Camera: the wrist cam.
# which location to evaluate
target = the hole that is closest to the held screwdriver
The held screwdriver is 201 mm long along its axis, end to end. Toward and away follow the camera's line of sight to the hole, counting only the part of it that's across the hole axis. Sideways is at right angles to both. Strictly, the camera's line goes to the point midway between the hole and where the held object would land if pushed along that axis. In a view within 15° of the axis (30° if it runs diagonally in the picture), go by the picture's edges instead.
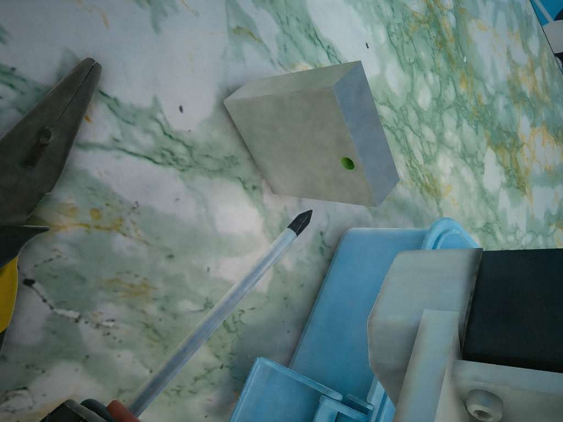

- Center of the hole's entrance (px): (347, 163)
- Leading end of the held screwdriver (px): (311, 210)
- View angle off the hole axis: 51°
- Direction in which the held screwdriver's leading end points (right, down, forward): [0.61, -0.63, 0.48]
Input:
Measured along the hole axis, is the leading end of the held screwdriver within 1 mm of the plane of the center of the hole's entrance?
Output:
No
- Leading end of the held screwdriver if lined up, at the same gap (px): (318, 196)
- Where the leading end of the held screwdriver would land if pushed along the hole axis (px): (340, 178)
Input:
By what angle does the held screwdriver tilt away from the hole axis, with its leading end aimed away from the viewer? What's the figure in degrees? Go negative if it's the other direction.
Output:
1
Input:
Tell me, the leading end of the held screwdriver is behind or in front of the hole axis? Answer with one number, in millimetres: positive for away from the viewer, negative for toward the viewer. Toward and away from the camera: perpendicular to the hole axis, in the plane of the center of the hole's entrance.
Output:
11.3
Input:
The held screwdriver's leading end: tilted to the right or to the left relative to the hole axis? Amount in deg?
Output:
1° right
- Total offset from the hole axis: 11.4 mm
